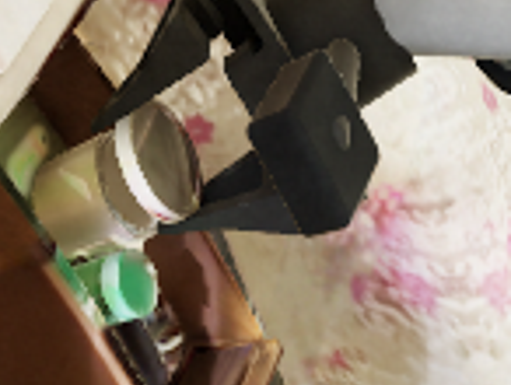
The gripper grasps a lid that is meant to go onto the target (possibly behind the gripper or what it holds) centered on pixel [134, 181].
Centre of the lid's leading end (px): (153, 162)
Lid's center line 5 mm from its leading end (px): (161, 158)
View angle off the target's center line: 52°
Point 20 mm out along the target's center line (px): (164, 168)
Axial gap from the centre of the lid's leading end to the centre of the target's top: 16.0 mm
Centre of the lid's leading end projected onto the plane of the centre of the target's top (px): (129, 173)
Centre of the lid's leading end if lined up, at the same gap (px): (158, 170)
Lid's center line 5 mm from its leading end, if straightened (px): (161, 159)
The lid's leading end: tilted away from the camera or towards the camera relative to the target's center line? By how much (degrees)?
Towards, 3°
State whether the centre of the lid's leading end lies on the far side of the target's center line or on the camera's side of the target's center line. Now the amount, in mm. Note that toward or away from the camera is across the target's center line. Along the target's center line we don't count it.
Can't tell exactly from this view: somewhere between 11.0 mm to the camera's side and 1.0 mm to the far side. I'd look again from closer, or from another side.
